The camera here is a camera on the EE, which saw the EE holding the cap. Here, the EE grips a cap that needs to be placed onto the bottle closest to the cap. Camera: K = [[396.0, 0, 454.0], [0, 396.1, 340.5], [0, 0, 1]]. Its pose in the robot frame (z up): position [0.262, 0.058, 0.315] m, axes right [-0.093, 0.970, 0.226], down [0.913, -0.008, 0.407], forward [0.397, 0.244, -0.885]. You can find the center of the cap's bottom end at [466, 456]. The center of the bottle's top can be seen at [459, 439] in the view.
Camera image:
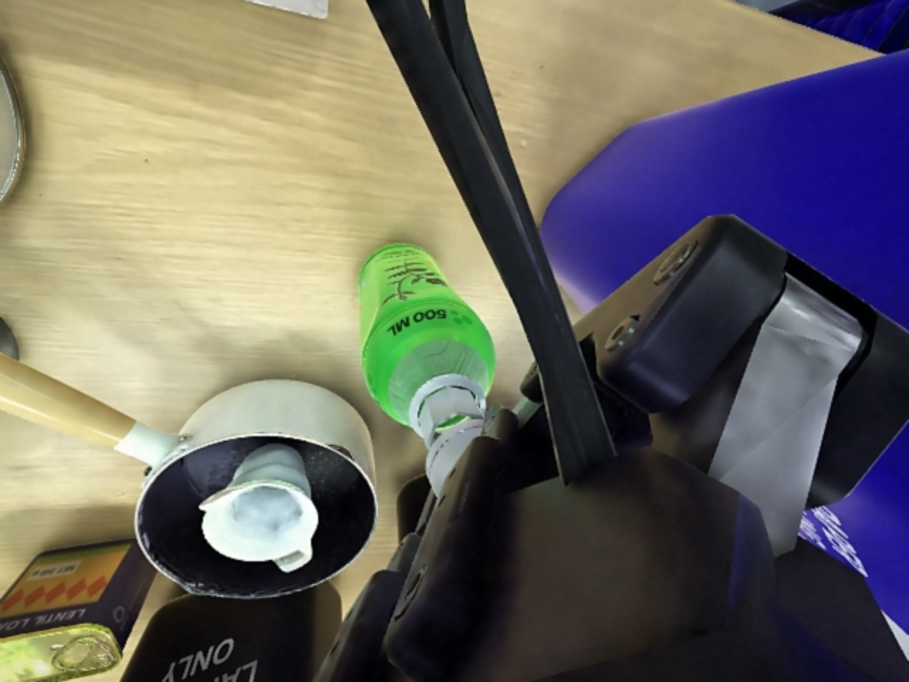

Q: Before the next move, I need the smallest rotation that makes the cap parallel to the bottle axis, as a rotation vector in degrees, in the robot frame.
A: [9, 4, 0]

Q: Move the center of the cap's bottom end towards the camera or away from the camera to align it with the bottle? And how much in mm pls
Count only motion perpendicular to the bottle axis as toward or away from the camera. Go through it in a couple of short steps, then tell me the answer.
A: Leading end at [466, 456], bottle at [459, 439]
Gap along the axis ≈ 8.6 mm
Pushed straight on, it lands at [460, 441]
Its miss has a component of 1.4 px away from the camera
Scale that way ≈ 2.16 px/mm
Offset = 1.4 / 2.16 = 0.6 mm
=> Towards, 0.6 mm

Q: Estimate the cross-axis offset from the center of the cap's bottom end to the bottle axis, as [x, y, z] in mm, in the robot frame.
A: [-0.6, -0.3, 0.0]

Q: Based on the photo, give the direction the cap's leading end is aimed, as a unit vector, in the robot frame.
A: [0.07, -0.15, -0.99]

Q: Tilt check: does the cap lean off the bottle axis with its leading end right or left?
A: Left

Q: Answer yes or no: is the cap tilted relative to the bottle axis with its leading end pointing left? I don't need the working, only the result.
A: Yes
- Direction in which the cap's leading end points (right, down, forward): [-0.37, -0.34, 0.86]
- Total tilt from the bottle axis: 9°
